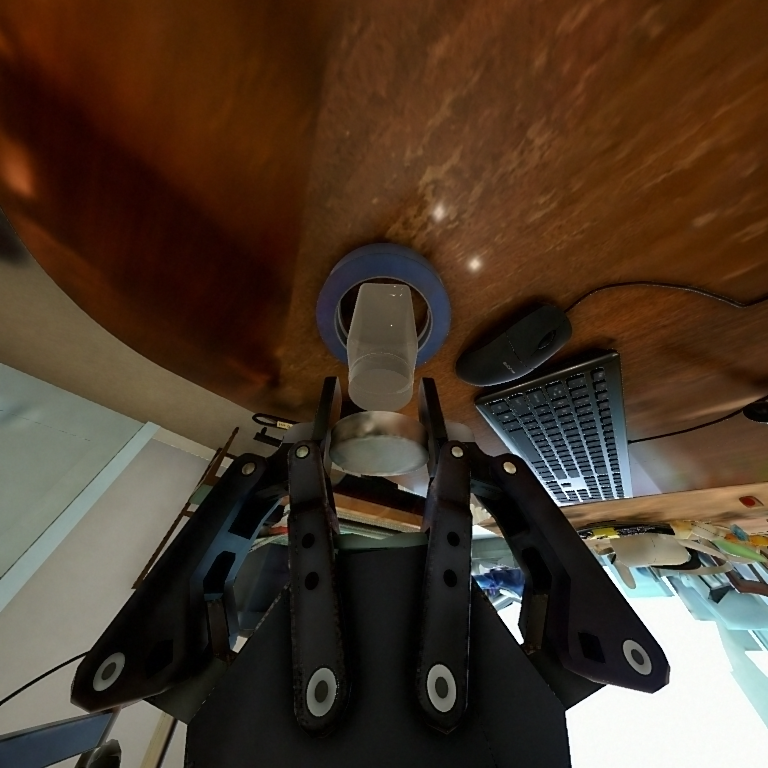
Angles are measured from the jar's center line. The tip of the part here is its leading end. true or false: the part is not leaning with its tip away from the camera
true
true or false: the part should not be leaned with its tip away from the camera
false
